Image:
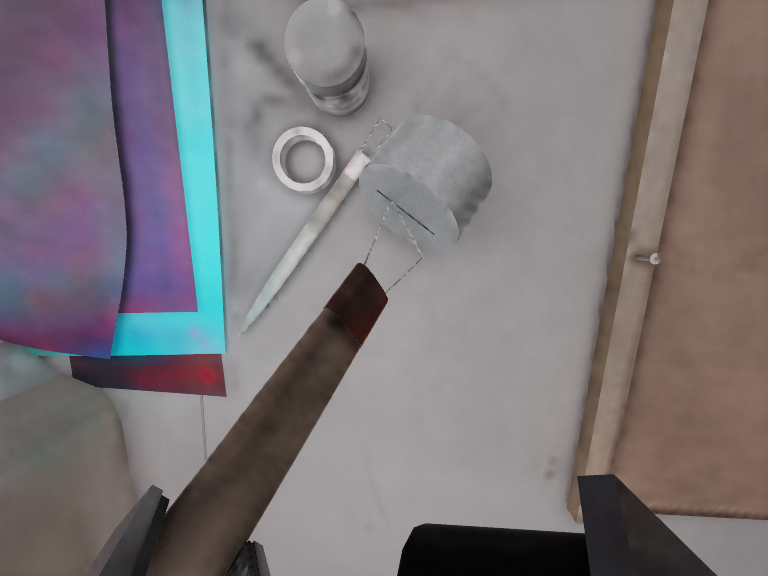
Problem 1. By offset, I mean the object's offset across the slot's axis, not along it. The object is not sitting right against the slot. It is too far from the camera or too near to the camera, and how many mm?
Too far from the camera, by 3.3 mm.
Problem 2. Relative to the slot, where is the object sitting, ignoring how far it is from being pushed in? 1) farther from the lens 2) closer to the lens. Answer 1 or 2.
1
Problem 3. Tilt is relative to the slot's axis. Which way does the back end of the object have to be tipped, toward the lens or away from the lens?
Away from the lens
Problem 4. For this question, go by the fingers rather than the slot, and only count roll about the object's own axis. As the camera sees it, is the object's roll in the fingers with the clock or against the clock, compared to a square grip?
with the clock
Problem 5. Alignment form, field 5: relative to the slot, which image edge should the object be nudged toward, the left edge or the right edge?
Left edge
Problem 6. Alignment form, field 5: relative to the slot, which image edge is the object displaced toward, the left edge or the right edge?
Right edge
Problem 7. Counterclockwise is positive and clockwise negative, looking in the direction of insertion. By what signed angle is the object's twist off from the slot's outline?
-30°
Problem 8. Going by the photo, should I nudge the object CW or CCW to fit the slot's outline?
Nudge it 30° CCW.
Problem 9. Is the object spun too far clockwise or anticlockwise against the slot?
clockwise
